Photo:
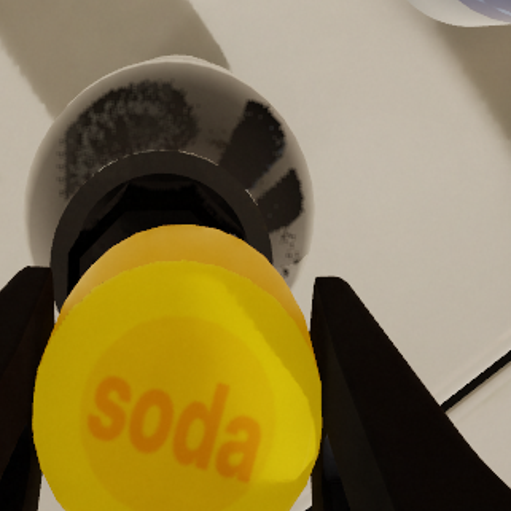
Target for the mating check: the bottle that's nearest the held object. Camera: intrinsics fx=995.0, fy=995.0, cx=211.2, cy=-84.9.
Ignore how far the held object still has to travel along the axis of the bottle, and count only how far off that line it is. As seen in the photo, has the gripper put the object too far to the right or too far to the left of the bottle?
It has put it too far to the right.
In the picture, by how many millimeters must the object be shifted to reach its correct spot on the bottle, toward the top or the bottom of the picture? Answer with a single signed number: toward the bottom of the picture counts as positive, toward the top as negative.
-4.7 mm
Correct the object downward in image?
No
